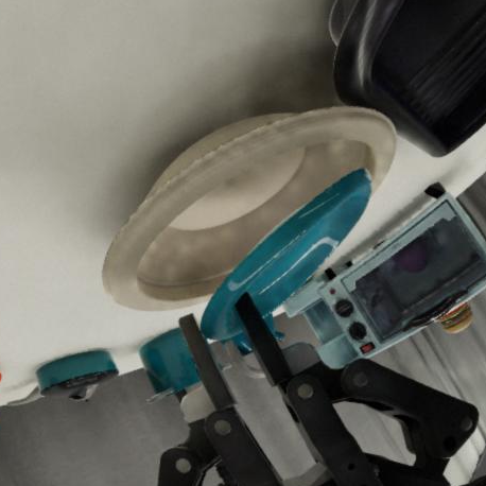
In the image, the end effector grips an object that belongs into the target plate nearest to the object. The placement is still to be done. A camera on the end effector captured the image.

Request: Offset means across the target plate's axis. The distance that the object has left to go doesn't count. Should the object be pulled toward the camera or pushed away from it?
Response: pushed
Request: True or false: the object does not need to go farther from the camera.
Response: False
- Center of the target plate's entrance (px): (270, 236)
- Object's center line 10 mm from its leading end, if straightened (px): (292, 268)
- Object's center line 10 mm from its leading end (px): (296, 264)
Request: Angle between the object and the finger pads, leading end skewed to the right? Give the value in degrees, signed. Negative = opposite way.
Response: -15
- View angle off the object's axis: 74°
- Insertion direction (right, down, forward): [-0.49, -0.79, 0.37]
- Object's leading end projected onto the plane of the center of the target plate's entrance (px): (268, 228)
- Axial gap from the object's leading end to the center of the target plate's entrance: 11.5 mm
